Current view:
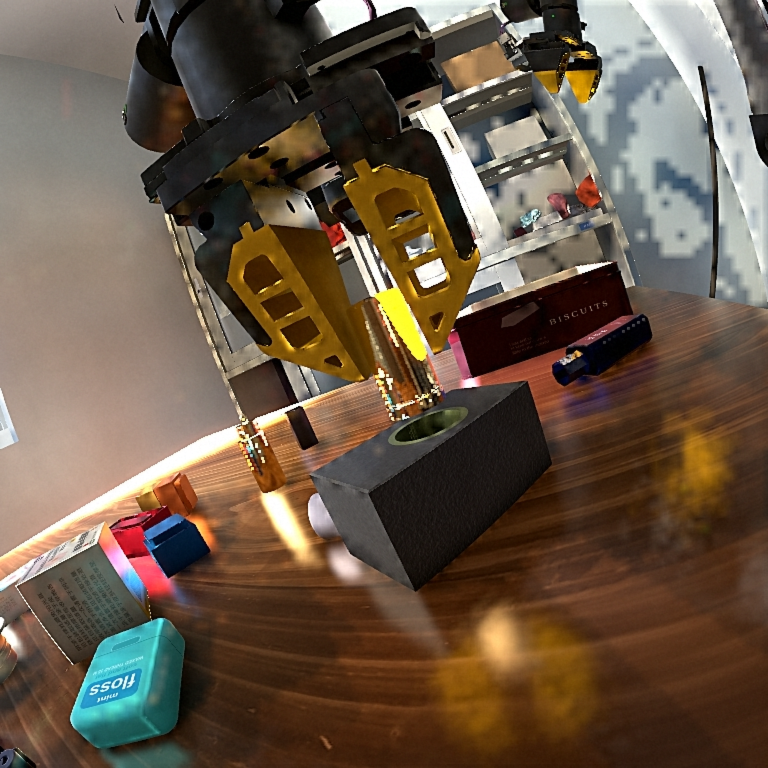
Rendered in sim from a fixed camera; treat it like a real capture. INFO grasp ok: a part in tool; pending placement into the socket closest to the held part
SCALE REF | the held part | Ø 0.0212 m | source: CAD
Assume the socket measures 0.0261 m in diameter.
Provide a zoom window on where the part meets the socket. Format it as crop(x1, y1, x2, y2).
crop(260, 210, 530, 480)
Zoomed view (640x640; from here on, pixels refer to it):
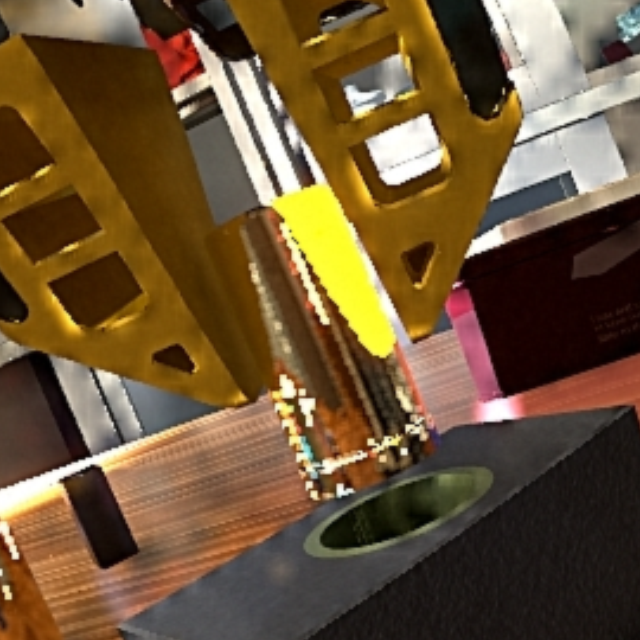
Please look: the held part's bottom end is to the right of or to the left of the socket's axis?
Left
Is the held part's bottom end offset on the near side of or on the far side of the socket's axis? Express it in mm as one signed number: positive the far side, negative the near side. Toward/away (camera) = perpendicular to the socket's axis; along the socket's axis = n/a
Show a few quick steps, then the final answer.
Leading end at (375, 468), socket at (397, 509)
Gap along the axis ≈ 8.3 mm
Pushed straight in, it lands at (395, 517)
Its miss has a component of 6.2 px to the near side
Scale that way ≈ 1.81 px/mm
Offset = 6.2 / 1.81 = 3.4 mm
=> -3.4
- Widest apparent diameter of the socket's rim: 169 px
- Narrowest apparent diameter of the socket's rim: 47 px
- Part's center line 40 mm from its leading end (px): (269, 218)
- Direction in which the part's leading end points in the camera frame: [0.39, 0.91, 0.12]
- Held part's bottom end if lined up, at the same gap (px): (378, 461)
